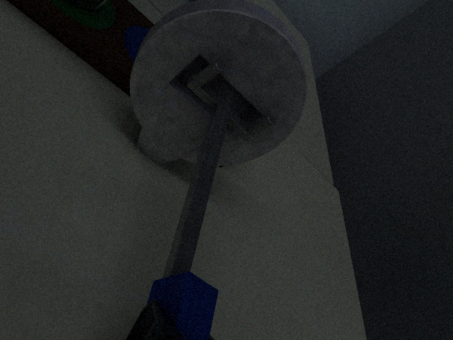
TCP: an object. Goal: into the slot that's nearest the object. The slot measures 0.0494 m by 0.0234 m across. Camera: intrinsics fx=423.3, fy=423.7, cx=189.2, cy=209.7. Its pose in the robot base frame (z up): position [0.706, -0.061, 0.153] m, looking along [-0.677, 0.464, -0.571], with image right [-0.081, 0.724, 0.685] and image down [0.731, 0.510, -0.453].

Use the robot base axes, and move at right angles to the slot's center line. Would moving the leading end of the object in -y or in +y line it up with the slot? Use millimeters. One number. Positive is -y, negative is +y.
2.2

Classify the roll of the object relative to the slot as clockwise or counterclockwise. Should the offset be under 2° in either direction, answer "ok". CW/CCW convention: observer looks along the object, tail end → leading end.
ok

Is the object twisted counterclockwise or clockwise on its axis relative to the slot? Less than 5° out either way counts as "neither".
neither

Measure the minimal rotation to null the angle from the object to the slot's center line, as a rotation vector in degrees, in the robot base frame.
[0, -11, 1]

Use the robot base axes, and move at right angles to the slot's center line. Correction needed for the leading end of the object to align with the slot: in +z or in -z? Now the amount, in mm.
-z, 9.8 mm

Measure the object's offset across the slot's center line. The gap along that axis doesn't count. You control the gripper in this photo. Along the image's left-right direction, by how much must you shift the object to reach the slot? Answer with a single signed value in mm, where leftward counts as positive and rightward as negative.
+8.5 mm

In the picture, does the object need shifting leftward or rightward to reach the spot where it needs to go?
It needs shifting leftward.

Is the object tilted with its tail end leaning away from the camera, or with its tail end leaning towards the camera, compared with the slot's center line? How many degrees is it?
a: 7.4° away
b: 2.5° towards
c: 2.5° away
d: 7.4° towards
a

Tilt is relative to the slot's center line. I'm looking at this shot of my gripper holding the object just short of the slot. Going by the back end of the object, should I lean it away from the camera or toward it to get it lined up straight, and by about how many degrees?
Toward the camera, 7.4°

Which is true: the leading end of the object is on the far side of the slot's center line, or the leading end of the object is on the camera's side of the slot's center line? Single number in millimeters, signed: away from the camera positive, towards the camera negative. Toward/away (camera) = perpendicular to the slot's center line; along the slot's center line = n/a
-5.4

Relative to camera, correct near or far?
Far

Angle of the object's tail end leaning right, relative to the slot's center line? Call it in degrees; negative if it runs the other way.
-8.5

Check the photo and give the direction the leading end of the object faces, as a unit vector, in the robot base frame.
[-0.98, 0.02, 0.19]

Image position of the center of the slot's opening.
(216, 99)

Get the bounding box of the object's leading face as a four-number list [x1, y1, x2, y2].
[188, 57, 275, 134]

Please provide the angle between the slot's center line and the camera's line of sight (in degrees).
32.5°

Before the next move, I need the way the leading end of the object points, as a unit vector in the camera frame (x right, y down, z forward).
[0.22, -0.80, 0.56]

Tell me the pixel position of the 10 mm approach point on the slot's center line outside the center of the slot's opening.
(216, 110)

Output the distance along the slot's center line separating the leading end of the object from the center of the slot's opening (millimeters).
7.2 mm

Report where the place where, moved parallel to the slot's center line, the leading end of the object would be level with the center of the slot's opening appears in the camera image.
(233, 91)

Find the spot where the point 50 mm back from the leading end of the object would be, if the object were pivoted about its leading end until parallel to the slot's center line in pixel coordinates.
(231, 162)

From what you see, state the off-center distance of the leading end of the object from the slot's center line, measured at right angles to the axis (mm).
10.1 mm

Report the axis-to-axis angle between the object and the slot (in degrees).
11.2°
